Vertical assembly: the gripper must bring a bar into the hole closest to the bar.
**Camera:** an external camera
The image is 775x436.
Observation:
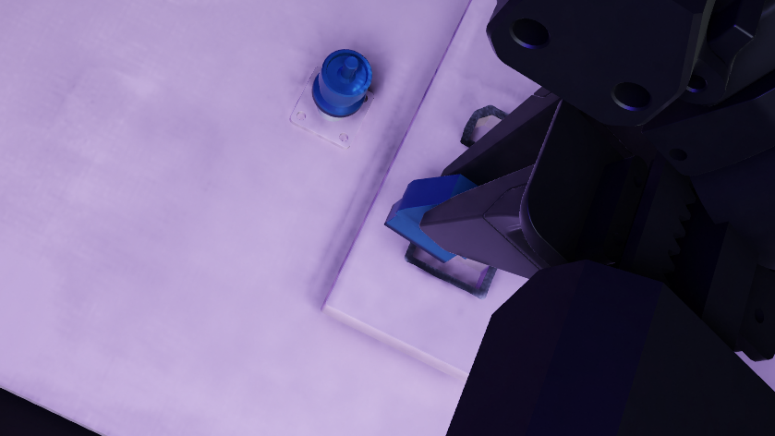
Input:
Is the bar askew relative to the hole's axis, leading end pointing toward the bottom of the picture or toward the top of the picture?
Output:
down
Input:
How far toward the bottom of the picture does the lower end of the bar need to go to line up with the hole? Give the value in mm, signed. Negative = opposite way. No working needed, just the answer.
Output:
4.4
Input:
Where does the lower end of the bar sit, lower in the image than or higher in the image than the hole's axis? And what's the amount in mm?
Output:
higher, 4.4 mm
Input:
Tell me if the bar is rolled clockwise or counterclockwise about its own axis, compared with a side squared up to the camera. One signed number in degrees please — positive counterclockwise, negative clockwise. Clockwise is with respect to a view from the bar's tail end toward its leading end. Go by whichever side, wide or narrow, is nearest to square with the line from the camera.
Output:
27.4
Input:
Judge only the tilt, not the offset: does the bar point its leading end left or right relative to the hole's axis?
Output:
left
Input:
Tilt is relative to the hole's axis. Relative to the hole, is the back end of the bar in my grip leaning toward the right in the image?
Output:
Yes
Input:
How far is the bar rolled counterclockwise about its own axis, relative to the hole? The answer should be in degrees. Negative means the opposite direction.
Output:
-1.4
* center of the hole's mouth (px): (451, 260)
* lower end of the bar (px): (418, 234)
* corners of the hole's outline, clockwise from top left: (423, 230), (490, 264), (479, 290), (411, 256)
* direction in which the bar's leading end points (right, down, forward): [-0.49, 0.33, 0.81]
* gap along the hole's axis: 7.6 mm
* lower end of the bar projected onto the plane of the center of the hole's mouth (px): (412, 241)
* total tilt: 17.6 degrees
